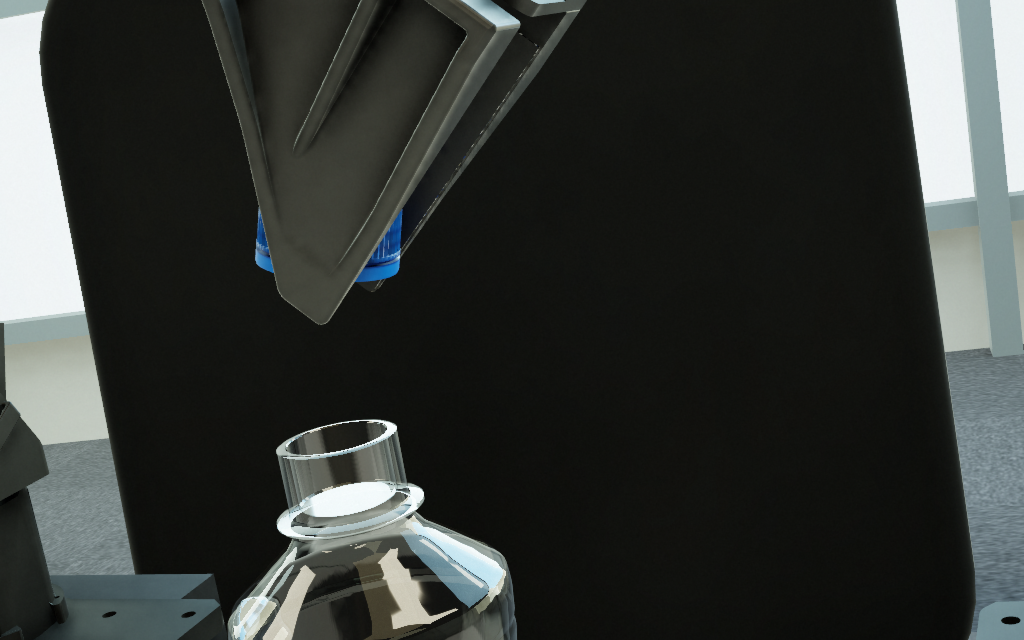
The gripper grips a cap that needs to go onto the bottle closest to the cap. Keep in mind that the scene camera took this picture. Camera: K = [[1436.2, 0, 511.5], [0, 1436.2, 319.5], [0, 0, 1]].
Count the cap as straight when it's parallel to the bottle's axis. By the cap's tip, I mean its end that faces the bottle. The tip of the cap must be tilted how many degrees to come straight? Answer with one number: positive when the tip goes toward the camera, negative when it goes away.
+5°
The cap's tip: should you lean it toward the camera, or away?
toward
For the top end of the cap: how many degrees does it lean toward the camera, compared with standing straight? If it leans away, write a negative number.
+5°
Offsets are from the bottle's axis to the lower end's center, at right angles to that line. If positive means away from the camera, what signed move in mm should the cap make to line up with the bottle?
-16.2 mm
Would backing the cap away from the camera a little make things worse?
Yes
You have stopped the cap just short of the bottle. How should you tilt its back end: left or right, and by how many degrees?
Left, 14°
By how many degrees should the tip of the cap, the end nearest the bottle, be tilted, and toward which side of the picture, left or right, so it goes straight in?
14° to the right
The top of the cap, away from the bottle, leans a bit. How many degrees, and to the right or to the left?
14° to the right
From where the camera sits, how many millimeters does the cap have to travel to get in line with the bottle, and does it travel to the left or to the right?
5.5 mm, to the left
